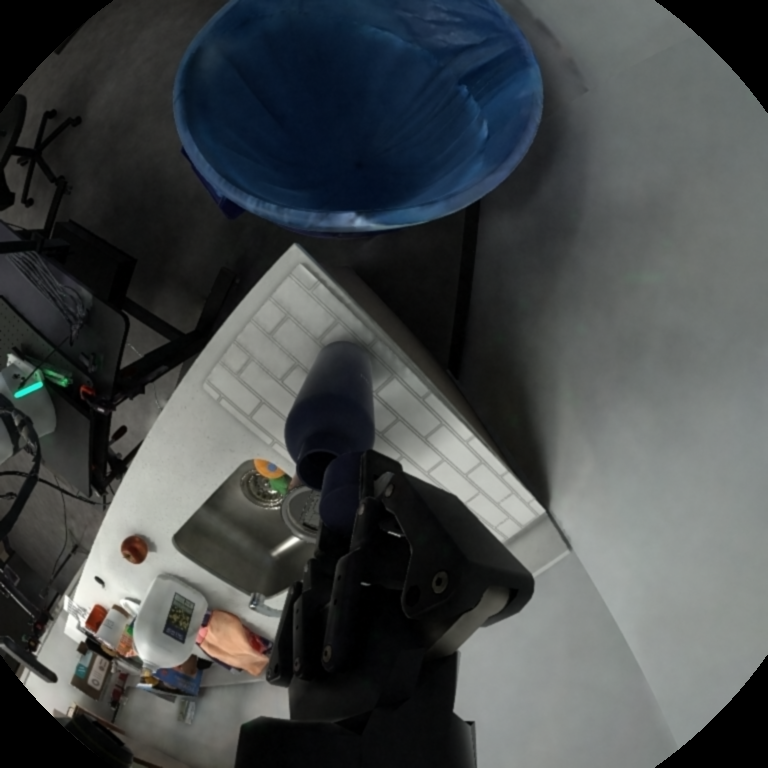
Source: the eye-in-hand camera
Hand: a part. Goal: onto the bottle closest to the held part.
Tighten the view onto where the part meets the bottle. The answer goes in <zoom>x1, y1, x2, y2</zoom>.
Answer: <zoom>230, 360, 450, 580</zoom>
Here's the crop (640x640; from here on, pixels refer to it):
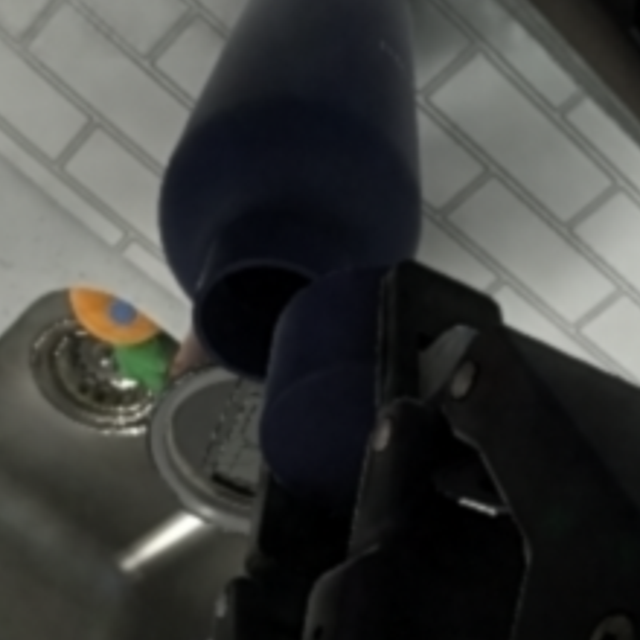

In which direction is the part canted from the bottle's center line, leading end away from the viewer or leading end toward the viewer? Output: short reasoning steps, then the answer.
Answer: If it were straight, the part would be seen about 38° from end-on
It's seen about 42° from end-on
Its rear end leans 42 - 38 = 4° away from the viewer, so its leading end points toward the viewer
Final answer: toward

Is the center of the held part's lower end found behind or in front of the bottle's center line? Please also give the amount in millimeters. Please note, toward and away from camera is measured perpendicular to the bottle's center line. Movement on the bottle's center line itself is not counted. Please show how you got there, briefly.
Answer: Leading end at (382, 348), bottle at (270, 324)
Gap along the axis ≈ 25.6 mm
Pushed straight on, it lands at (382, 276)
Its miss has a component of 60.4 px toward the viewer
Scale that way ≈ 3.61 px/mm
Offset = 60.4 / 3.61 = 16.7 mm
Final answer: in front, 16.7 mm
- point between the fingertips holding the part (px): (375, 361)
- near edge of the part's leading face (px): (394, 262)
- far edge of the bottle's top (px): (267, 385)
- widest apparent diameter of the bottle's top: 159 px
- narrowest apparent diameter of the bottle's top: 124 px
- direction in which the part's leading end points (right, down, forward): [-0.03, -0.42, 0.91]
